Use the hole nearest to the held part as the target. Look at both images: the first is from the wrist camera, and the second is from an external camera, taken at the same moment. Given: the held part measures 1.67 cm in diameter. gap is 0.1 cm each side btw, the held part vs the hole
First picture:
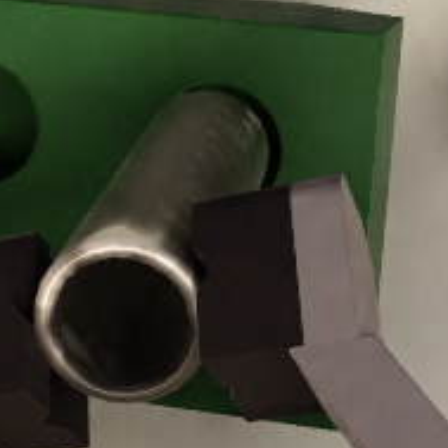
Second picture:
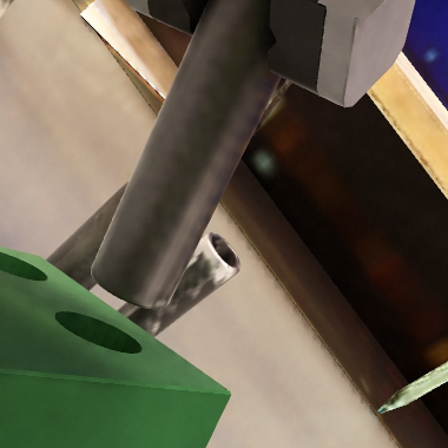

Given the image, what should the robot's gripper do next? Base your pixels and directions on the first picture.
Tilt the held part's back end 7° left and 4° up in the image, pivoting on its leading end. Shift the held part 1.2 mm left and 1.9 mm down in the image. Then slide it straight in.
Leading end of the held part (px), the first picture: (207, 149)
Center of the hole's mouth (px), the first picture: (217, 149)
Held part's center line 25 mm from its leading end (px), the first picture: (180, 204)
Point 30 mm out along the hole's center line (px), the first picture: (158, 194)
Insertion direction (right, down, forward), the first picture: [0.18, -0.18, 0.97]
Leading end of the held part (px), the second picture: (128, 289)
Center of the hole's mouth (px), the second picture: (98, 331)
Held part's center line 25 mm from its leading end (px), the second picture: (183, 171)
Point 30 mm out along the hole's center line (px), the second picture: (157, 189)
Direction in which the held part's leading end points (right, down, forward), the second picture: [-0.40, 0.82, 0.41]
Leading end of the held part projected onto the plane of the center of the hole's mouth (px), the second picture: (108, 335)
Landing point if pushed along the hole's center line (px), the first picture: (225, 136)
